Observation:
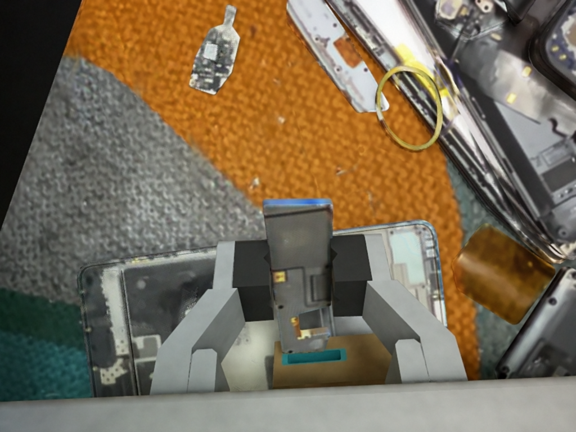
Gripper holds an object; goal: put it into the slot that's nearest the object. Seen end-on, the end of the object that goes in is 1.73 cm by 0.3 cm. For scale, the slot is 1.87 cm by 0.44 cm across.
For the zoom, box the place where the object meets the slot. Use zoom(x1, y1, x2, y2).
zoom(190, 200, 380, 390)
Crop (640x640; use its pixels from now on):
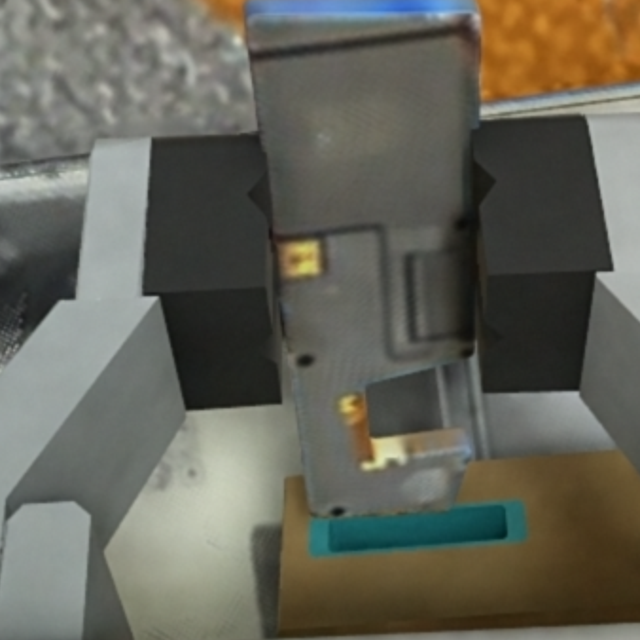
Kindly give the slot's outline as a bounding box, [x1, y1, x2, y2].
[328, 504, 508, 552]
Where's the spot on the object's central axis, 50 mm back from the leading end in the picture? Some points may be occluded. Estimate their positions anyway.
(374, 154)
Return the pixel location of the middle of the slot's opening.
(417, 528)
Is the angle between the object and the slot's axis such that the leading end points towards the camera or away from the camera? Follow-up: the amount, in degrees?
Away, 6°
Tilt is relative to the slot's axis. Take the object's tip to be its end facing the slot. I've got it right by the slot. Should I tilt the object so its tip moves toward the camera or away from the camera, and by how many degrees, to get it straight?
Tip toward the camera, 6°
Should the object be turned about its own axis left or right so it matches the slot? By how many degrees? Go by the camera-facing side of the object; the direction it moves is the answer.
Left, 7°
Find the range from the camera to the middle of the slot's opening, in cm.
17.0 cm
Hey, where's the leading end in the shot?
(384, 508)
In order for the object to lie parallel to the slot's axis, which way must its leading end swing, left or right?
Right
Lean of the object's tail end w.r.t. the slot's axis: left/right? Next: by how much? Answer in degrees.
Right, 5°
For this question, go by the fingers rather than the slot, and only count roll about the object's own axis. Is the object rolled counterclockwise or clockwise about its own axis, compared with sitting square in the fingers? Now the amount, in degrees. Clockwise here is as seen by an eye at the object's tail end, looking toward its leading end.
Counterclockwise, 5°
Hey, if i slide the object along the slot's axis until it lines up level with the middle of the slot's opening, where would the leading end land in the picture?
(388, 530)
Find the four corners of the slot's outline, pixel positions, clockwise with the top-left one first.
(328, 518), (504, 504), (508, 538), (328, 552)
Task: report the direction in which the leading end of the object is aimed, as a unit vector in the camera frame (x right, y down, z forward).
[0.04, 0.77, 0.63]
